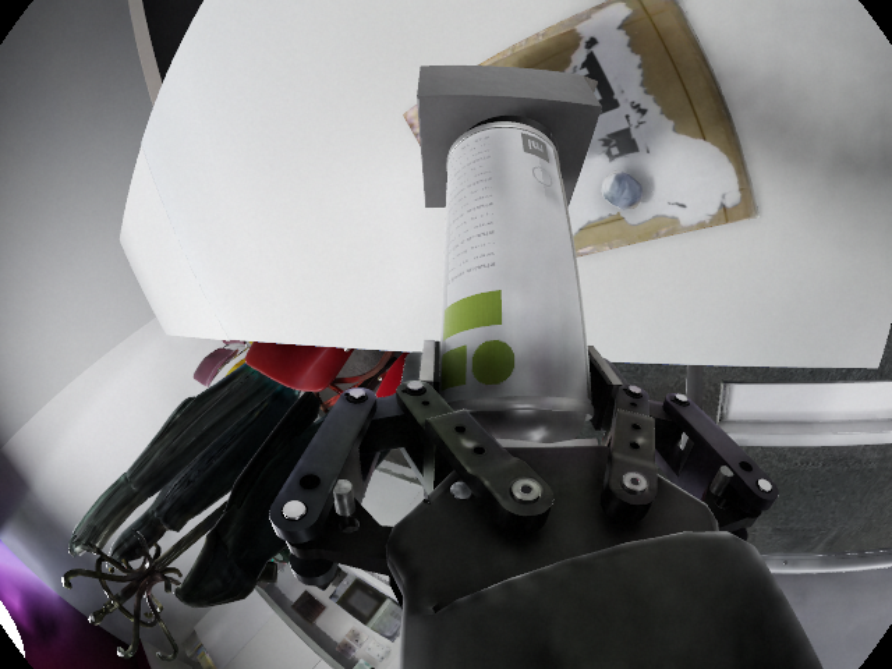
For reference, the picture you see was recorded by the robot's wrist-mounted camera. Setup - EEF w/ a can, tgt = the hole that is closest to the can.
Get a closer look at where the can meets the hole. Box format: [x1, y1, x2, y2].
[170, 0, 700, 530]
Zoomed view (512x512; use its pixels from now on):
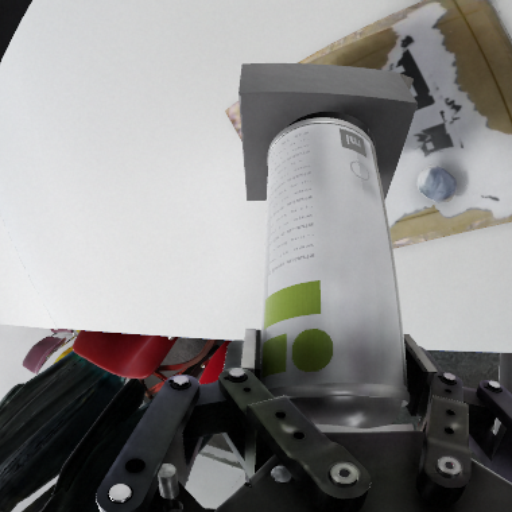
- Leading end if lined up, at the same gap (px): (328, 168)
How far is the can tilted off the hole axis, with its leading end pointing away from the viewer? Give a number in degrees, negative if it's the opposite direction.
-3
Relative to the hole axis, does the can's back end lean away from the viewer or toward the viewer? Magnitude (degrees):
3 degrees away
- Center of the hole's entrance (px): (325, 153)
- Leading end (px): (321, 159)
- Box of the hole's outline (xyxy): [274, 111, 375, 189]
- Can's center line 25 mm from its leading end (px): (324, 189)
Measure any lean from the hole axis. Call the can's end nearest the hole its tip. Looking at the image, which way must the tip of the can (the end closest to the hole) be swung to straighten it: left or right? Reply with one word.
left
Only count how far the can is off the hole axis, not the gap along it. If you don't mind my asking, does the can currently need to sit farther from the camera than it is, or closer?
farther
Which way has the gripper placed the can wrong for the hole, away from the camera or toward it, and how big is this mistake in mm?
Toward the camera, 8 mm.
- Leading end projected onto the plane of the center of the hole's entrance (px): (319, 144)
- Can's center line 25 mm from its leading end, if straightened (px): (326, 187)
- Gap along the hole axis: 16 mm
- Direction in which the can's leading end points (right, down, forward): [0.04, -0.94, 0.35]
